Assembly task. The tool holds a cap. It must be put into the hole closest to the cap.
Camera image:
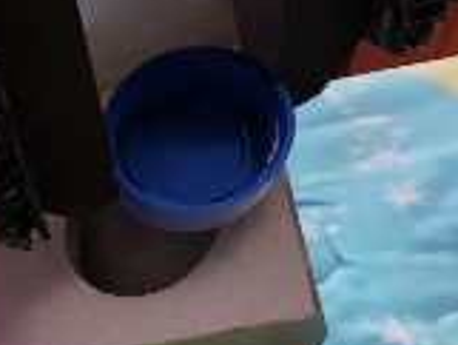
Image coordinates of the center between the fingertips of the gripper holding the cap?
(186, 150)

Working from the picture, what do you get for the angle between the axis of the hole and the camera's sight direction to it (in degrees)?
30 deg

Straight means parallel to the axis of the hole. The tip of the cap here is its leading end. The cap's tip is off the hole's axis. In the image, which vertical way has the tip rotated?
Up

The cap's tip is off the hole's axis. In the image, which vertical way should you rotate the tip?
Down

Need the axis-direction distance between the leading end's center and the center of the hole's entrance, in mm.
9 mm

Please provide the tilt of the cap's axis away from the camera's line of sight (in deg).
25 deg

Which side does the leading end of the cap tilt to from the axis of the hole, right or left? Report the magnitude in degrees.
left, 20 deg

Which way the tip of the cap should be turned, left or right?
It should be turned to the right.

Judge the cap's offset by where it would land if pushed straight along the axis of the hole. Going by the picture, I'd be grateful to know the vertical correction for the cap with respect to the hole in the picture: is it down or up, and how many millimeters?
Down, 6 mm

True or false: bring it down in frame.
True

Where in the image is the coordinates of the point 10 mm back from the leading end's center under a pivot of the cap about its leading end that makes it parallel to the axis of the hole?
(170, 136)

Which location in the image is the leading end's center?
(185, 160)

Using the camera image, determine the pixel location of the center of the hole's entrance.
(137, 222)

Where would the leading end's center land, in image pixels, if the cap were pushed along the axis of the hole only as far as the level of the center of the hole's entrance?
(197, 179)

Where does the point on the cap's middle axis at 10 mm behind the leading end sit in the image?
(191, 136)
